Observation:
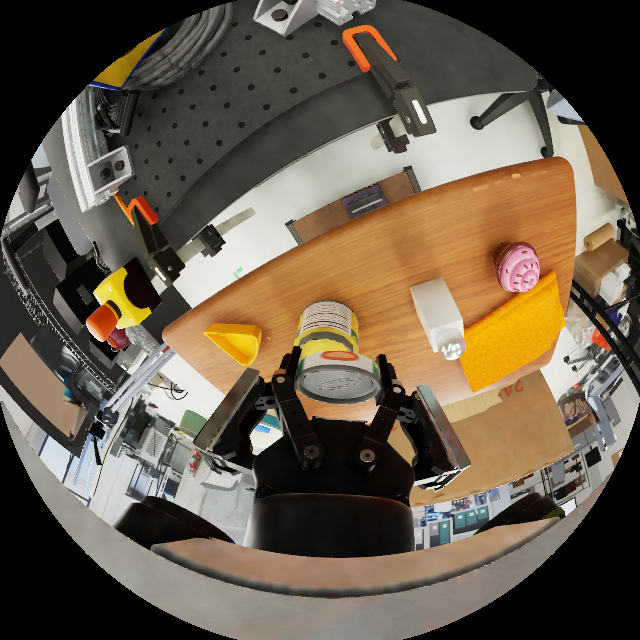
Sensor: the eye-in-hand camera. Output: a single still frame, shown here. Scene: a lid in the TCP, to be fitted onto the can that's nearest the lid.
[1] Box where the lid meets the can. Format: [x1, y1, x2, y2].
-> [250, 230, 430, 410]
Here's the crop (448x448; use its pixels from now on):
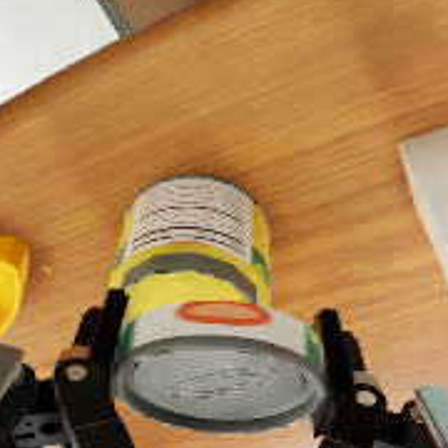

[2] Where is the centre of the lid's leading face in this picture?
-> (220, 356)

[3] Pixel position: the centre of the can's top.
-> (186, 321)

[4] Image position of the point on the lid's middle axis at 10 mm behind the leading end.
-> (218, 385)

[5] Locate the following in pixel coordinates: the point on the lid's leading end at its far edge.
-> (214, 396)

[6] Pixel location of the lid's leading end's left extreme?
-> (119, 346)

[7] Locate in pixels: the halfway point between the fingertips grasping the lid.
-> (221, 316)

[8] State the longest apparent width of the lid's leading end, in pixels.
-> 204

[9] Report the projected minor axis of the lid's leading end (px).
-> 96

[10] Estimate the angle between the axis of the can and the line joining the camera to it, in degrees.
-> 50

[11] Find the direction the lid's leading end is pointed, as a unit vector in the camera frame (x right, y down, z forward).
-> [0.11, -0.75, 0.65]

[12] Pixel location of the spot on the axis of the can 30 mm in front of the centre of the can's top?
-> (178, 387)

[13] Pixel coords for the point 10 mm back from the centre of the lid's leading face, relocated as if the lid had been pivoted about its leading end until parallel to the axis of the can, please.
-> (219, 382)

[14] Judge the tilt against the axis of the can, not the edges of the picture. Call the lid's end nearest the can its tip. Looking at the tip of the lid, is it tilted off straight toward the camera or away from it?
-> Toward

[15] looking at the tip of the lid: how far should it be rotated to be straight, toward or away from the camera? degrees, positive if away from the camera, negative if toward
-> +9°

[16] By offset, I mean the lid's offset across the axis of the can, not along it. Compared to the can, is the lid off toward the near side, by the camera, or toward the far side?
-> Toward the near side, 22 mm.

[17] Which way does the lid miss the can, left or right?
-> right
